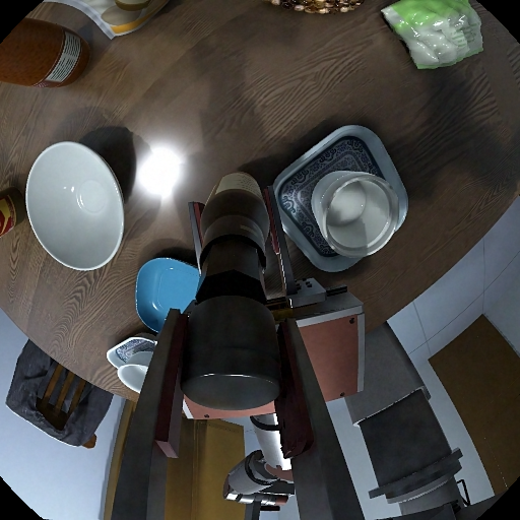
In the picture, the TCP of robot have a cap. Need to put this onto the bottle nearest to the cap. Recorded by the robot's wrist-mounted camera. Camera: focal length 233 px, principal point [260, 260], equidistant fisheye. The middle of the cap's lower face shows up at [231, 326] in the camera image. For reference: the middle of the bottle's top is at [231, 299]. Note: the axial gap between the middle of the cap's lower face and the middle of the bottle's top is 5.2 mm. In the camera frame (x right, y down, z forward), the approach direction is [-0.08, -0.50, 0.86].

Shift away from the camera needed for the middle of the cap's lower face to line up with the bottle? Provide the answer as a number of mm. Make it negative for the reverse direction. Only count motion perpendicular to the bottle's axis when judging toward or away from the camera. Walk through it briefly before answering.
Leading end at [231, 326], bottle at [231, 299]
Gap along the axis ≈ 5.2 mm
Pushed straight on, it lands at [231, 316]
Its miss has a component of 16.7 px farther from the camera
Scale that way ≈ 2.02 px/mm
Offset = 16.7 / 2.02 = 8.3 mm
Final answer: -8.3

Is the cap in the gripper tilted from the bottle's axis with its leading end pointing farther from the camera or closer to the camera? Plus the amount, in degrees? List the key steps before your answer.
Leading end at [231, 326]
20 mm back along its center line: [231, 375]
If it were straight, that would be at [231, 373]
The difference has a component of 2.7 px farther from the camera
At about 1.68 px/mm, that's 2.7 / 1.68 = 1.6 mm
Its tail end leans asin(1.6 / 20) = 5° that way, so its leading end points closer to the camera
Final answer: 5 deg closer

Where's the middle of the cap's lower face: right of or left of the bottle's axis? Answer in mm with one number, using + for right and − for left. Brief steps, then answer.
Leading end at [231, 326], bottle at [231, 299]
Gap along the axis ≈ 5.2 mm
Pushed straight on, it lands at [231, 316]
Its miss has a component of 0.9 px right
Scale that way ≈ 2.73 px/mm
Offset = 0.9 / 2.73 = 0.3 mm
Final answer: 0.3
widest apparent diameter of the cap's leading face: 86 px
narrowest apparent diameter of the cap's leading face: 54 px
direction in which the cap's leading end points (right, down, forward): [-0.08, -0.57, 0.82]
